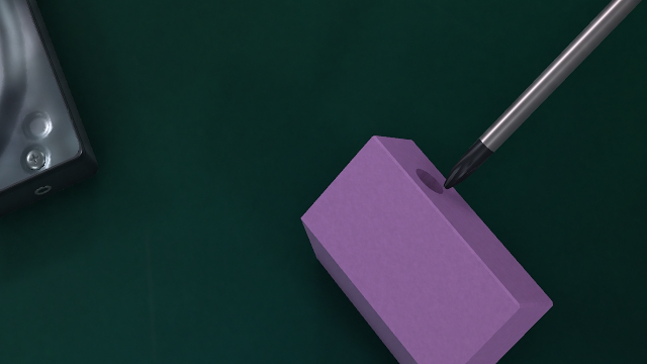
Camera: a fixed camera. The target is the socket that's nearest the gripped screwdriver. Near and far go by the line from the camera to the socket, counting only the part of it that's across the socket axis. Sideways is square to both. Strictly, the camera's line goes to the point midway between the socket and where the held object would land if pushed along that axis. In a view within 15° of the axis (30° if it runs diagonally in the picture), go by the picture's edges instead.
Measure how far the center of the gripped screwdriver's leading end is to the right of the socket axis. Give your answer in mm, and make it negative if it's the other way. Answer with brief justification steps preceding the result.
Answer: Leading end at (445, 187), socket at (429, 181)
Gap along the axis ≈ 0.9 mm
Pushed straight in, it lands at (442, 190)
Its miss has a component of 16.0 px right
Scale that way ≈ 4.3 px/mm
Offset = 16.0 / 4.3 = 3.7 mm
Final answer: 3.7
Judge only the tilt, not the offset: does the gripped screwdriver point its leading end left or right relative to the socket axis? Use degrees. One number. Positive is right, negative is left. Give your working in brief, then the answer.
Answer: Leading end at (445, 187)
50 mm back along its center line: (598, 32)
If it were straight, that would be at (590, 29)
The difference has a component of 8.1 px right
At about 4.49 px/mm, that's 8.1 / 4.49 = 1.8 mm
Its back end leans asin(1.8 / 50) = 2° that way, so its leading end points left
Final answer: -2
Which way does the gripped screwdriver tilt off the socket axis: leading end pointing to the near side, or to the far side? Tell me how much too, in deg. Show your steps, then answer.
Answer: Leading end at (445, 187)
50 mm back along its center line: (598, 32)
If it were straight, that would be at (590, 29)
The difference has a component of 4.9 px to the far side
At about 0.79 px/mm, that's 4.9 / 0.79 = 6.2 mm
Its back end leans asin(6.2 / 50) = 7° that way, so its leading end points to the near side
Final answer: 7 deg to the near side
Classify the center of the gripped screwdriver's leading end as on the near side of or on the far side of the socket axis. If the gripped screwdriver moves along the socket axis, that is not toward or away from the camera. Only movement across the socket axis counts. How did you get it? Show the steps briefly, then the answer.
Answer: Leading end at (445, 187), socket at (429, 181)
Gap along the axis ≈ 0.9 mm
Pushed straight in, it lands at (442, 190)
Its miss has a component of 2.3 px to the far side
Scale that way ≈ 1.33 px/mm
Offset = 2.3 / 1.33 = 1.7 mm
Final answer: Far side
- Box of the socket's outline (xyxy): [415, 168, 443, 193]
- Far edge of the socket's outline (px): (433, 177)
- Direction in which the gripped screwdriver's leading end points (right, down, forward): [-0.67, 0.70, 0.24]
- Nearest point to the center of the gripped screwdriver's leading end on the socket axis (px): (432, 178)
